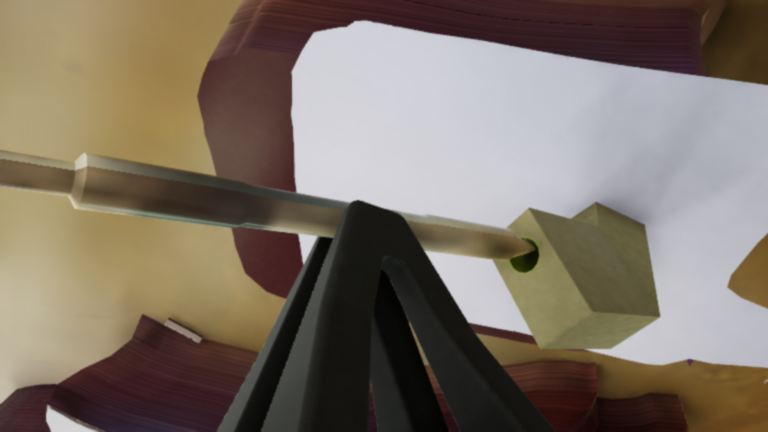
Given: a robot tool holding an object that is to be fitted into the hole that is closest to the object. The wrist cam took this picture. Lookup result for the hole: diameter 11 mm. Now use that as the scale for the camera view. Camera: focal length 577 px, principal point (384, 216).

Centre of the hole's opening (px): (523, 255)
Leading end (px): (533, 249)
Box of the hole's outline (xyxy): [509, 238, 538, 272]
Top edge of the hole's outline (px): (527, 237)
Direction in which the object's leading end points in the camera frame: [0.79, 0.13, 0.60]
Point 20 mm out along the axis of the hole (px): (482, 247)
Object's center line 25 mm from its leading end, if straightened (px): (481, 239)
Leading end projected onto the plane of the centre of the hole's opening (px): (535, 249)

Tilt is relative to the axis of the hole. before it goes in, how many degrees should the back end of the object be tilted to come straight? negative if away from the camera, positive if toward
+3.2°

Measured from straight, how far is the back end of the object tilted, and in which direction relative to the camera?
3.2°, away from the camera

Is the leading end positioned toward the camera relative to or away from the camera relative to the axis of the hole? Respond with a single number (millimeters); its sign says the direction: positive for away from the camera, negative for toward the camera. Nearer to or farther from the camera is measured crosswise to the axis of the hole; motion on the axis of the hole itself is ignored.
-3.7

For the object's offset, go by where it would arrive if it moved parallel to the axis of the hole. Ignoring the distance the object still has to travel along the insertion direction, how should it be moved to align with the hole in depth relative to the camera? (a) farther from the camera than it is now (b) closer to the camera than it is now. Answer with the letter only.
a

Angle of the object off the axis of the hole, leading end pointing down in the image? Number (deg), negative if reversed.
-1.4

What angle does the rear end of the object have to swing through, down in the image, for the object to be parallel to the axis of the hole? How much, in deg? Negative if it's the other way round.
-1.4
